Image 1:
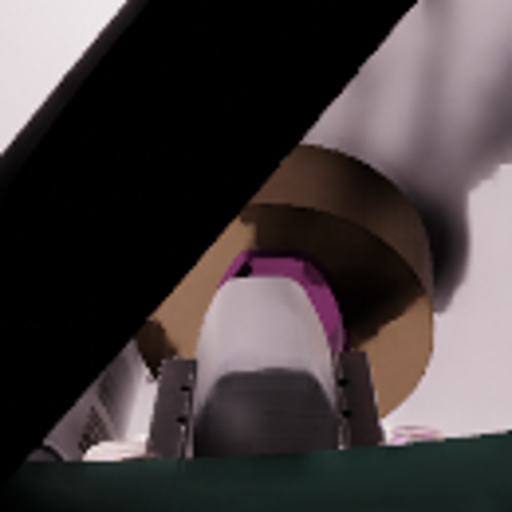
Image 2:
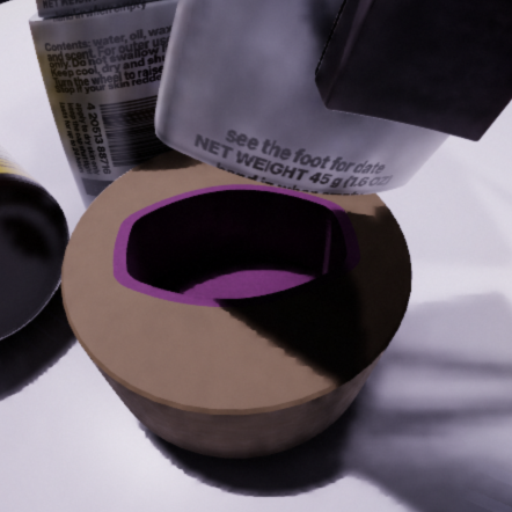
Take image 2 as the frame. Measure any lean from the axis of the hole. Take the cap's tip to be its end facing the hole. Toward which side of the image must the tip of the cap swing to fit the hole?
Right

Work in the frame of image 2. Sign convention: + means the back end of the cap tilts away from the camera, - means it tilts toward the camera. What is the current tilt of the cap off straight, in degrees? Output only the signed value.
-7

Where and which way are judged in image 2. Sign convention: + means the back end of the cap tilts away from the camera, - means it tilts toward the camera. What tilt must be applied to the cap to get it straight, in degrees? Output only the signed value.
+7

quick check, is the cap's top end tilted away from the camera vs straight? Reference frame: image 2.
no

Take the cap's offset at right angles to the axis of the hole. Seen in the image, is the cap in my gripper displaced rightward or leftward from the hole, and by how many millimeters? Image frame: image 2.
Rightward, 9.4 mm

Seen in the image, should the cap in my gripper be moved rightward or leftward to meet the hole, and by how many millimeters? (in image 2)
Leftward, 9.4 mm

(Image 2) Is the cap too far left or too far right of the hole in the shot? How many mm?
Right, 9.4 mm

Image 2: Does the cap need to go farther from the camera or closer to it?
Closer to the camera, by 2.3 mm.

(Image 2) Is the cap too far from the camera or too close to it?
Too far from the camera, by 2.3 mm.
